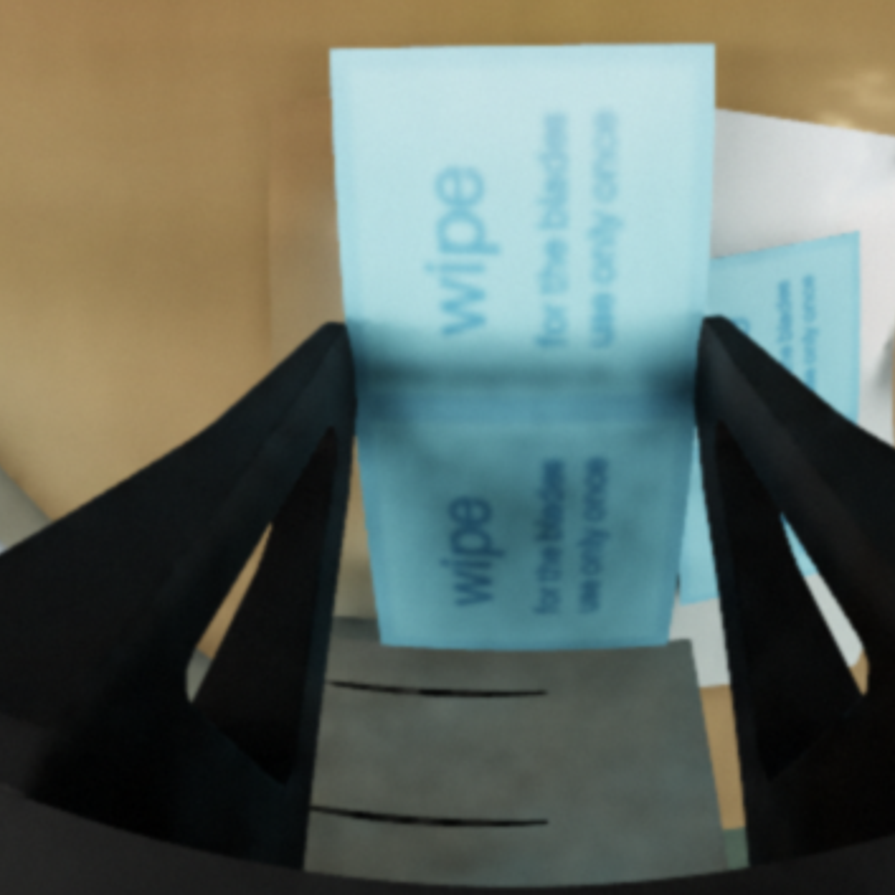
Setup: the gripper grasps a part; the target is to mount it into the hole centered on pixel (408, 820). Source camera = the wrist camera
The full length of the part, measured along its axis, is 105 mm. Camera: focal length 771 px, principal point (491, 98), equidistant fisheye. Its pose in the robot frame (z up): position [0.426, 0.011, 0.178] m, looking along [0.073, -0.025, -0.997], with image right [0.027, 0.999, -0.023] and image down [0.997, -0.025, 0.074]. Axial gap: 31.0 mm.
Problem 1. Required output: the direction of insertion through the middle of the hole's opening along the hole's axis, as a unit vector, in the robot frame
[0.98, 0.00, -0.22]

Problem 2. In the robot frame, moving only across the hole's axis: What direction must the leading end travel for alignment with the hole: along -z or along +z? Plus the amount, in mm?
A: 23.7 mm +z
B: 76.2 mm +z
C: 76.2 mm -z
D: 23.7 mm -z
A

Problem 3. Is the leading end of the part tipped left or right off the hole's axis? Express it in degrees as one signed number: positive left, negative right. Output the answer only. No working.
2

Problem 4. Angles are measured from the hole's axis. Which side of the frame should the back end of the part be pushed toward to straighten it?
Left

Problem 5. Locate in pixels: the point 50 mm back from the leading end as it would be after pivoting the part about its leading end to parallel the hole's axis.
(522, 460)

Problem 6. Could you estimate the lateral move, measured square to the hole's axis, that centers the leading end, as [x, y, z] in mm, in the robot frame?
[5.2, -21.9, 23.7]

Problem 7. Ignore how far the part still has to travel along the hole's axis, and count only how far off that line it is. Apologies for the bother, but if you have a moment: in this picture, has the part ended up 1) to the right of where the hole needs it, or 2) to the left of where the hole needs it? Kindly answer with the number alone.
1

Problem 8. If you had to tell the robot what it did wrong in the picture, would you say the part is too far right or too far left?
I'd say it's too far right.

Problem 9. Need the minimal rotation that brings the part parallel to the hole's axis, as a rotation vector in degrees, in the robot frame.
[0, 10, 1]

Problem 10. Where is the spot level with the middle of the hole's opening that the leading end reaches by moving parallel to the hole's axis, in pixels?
(524, 722)

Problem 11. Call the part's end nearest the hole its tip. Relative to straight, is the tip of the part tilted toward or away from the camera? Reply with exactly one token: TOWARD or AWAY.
TOWARD

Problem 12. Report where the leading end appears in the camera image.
(524, 649)

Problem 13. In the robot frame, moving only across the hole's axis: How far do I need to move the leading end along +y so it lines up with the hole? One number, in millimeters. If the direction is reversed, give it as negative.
-21.9

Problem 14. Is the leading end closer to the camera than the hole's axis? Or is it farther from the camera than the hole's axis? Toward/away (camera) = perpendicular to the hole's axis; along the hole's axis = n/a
farther

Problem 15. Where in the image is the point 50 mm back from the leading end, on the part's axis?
(525, 424)

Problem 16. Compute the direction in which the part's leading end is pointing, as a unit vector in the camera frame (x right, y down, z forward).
[0.02, 0.99, 0.12]

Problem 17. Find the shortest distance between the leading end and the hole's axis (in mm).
32.6 mm
